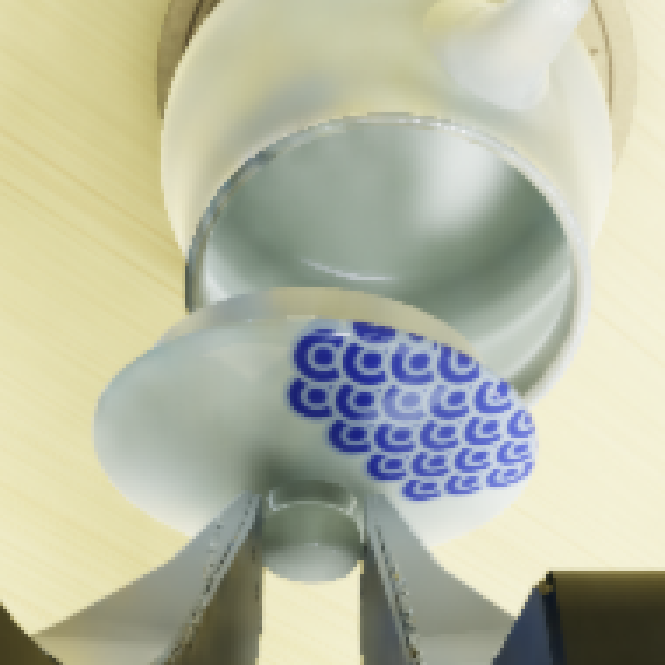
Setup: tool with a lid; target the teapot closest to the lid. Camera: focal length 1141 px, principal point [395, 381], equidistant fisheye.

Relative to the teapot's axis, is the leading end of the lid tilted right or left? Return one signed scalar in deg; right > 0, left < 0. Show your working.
Leading end at [317, 393]
20 mm back along its center line: [311, 513]
If it were straight, that would be at [311, 484]
The difference has a component of 0.0 px left
At about 7.38 px/mm, that's 0.0 / 7.38 = 0.0 mm
Its rear end leans asin(0.0 / 20) = 0° that way
=> 0

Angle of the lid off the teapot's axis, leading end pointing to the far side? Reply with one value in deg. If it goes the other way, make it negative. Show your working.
Leading end at [317, 393]
20 mm back along its center line: [311, 513]
If it were straight, that would be at [311, 484]
The difference has a component of 34.3 px to the far side
At about 5.44 px/mm, that's 34.3 / 5.44 = 6.3 mm
Its rear end leans asin(6.3 / 20) = 18° that way, so its leading end points to the near side
=> -18

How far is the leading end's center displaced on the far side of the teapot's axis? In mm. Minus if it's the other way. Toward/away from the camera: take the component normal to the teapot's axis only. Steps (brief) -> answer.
Leading end at [317, 393], teapot at [388, 303]
Gap along the axis ≈ 11.8 mm
Pushed straight in, it lands at [320, 347]
Its miss has a component of 46.1 px to the far side
Scale that way ≈ 5.43 px/mm
Offset = 46.1 / 5.43 = 8.5 mm
=> +8.5
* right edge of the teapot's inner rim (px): [579, 310]
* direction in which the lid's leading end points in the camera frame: [0.00, -0.82, 0.58]
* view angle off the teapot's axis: 33°
